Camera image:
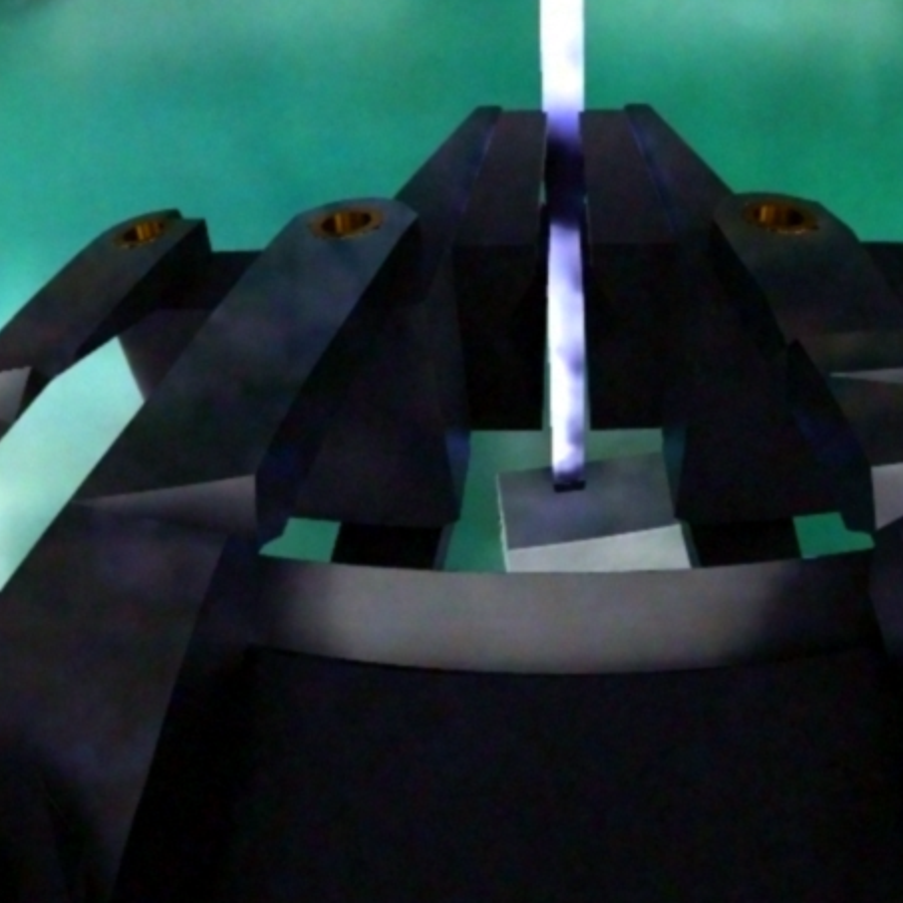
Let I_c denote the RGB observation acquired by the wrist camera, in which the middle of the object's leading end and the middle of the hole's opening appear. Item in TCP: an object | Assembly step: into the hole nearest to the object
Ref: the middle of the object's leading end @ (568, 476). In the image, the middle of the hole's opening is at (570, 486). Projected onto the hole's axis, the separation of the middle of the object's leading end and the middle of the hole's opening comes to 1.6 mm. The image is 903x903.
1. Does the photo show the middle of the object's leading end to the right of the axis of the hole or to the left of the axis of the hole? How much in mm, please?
Left, 0.5 mm
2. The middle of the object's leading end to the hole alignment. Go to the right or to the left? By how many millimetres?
Right, 0.5 mm
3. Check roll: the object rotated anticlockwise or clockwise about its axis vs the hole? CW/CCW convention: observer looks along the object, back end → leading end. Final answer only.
Clockwise
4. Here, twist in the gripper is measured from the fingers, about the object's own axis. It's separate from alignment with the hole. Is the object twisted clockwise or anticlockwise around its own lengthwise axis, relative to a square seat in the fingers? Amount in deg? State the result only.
0°
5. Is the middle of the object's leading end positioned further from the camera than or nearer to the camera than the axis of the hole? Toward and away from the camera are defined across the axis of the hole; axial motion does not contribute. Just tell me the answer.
Further
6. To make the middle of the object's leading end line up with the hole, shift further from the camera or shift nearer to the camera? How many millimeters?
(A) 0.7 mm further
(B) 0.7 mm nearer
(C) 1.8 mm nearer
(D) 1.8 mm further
C
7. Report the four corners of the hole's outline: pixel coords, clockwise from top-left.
(553, 484), (585, 480), (587, 488), (555, 493)
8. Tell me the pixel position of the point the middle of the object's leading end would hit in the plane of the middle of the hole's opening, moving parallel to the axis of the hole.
(568, 481)
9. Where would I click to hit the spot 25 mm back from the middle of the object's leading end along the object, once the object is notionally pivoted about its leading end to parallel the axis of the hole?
(568, 389)
